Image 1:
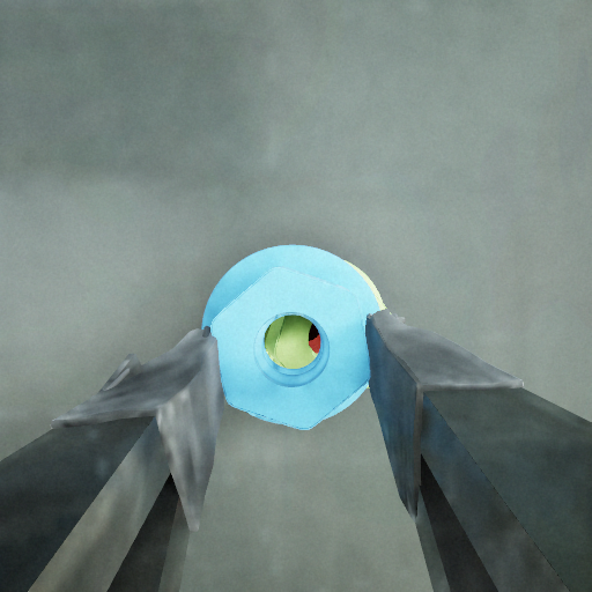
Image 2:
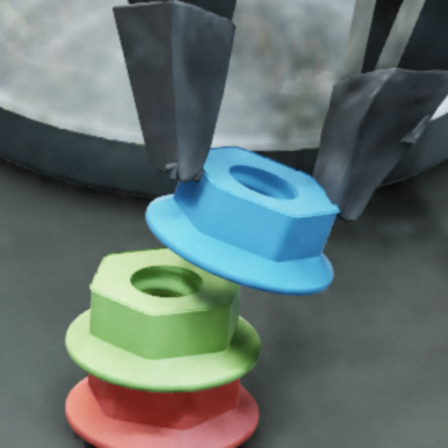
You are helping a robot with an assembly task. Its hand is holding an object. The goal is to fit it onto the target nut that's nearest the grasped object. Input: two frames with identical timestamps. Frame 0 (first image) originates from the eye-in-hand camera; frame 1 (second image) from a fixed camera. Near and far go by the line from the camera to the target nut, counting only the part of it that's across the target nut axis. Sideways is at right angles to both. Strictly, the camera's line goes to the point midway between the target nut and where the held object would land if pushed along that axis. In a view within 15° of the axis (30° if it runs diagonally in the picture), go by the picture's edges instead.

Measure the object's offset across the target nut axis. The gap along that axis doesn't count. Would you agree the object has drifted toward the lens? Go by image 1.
Yes

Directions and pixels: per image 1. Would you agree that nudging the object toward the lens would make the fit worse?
Yes

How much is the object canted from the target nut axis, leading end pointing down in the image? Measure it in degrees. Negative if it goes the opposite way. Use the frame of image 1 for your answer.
-9

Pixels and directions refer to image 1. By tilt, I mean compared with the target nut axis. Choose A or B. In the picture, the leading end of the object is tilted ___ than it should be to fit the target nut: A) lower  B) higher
B

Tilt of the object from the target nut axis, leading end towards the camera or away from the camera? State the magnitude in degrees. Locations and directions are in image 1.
Away, 15 degrees
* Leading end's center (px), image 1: [292, 335]
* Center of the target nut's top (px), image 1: [337, 338]
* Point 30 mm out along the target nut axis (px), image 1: [408, 370]
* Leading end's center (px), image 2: [237, 249]
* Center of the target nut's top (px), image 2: [166, 279]
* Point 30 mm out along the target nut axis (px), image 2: [175, 120]
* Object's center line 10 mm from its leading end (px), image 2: [257, 197]
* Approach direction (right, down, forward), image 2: [-0.06, 0.91, 0.40]
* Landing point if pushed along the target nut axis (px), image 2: [235, 283]
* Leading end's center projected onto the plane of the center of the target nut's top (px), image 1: [283, 330]
